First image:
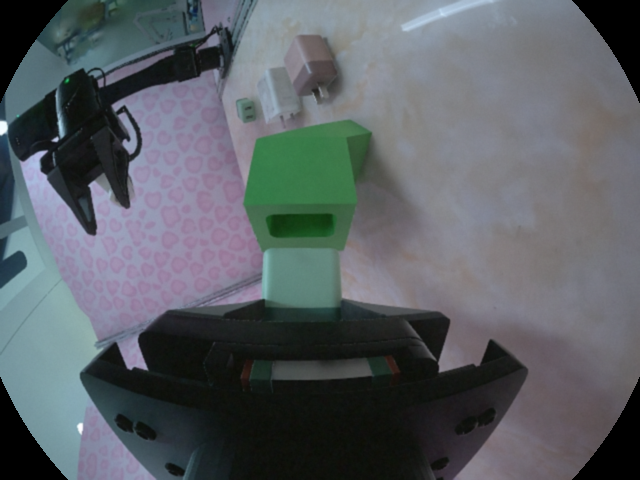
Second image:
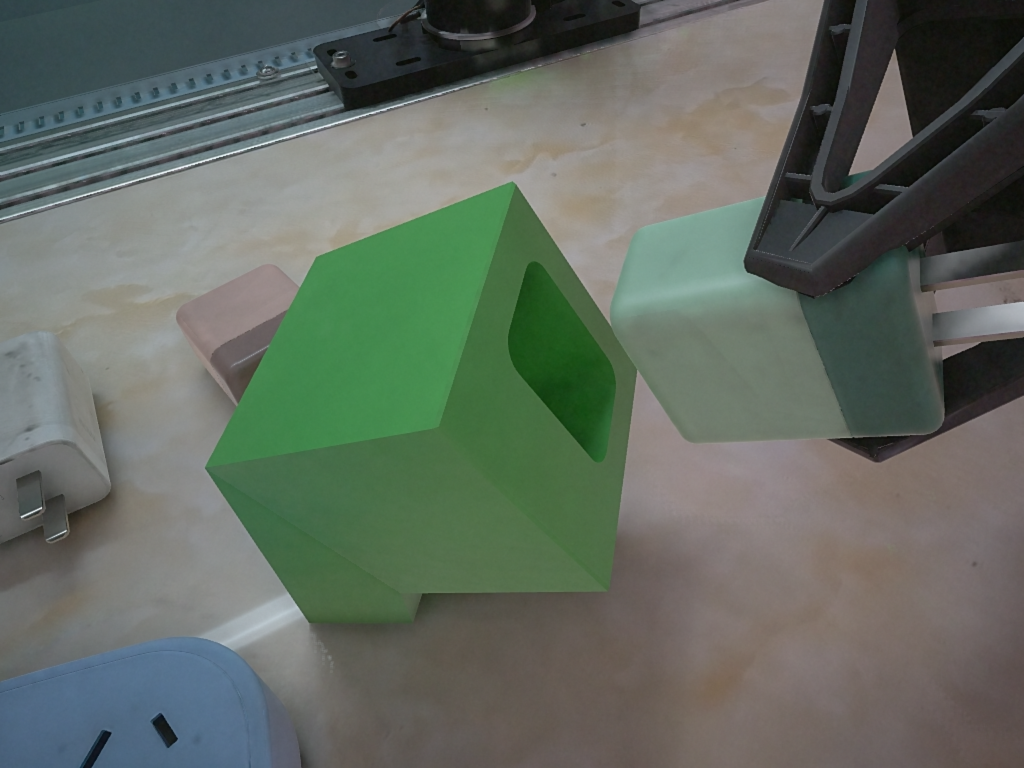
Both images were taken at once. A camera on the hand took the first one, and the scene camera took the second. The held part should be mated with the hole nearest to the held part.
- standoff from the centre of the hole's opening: 1.99 cm
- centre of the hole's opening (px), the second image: x=568, y=365
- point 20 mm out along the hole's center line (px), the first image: x=301, y=256
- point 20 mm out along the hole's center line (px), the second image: x=658, y=346
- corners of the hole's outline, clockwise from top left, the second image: x=531, y=249, x=618, y=373, x=603, y=472, x=502, y=354
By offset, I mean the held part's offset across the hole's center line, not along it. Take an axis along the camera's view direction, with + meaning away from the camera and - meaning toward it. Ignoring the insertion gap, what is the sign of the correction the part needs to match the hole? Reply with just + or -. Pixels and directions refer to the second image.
-
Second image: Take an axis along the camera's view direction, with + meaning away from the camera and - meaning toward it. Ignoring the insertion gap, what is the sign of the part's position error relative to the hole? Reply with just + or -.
+
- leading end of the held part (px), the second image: x=659, y=341
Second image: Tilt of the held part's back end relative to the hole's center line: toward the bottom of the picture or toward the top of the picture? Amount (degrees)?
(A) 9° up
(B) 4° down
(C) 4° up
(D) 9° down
B
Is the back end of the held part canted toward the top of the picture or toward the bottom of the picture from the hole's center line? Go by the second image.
down
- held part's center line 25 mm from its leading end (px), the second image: x=791, y=322
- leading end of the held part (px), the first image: x=301, y=254
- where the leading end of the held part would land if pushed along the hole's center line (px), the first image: x=301, y=225
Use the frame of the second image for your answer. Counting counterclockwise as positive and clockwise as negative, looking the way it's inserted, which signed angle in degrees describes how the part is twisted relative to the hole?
-2°
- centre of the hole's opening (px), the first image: x=301, y=226
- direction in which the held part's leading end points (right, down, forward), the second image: [-0.80, 0.09, 0.59]
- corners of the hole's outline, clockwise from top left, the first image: x=264, y=214, x=337, y=213, x=333, y=236, x=270, y=237
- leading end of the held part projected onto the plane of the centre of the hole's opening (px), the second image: x=570, y=359
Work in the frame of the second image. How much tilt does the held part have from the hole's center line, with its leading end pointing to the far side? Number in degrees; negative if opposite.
5
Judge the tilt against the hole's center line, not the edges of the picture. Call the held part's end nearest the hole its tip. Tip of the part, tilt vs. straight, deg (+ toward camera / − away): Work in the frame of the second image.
-5°
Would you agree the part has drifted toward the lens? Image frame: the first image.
Yes
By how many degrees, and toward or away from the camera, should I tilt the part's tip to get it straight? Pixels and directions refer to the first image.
6 degrees, away from the camera.
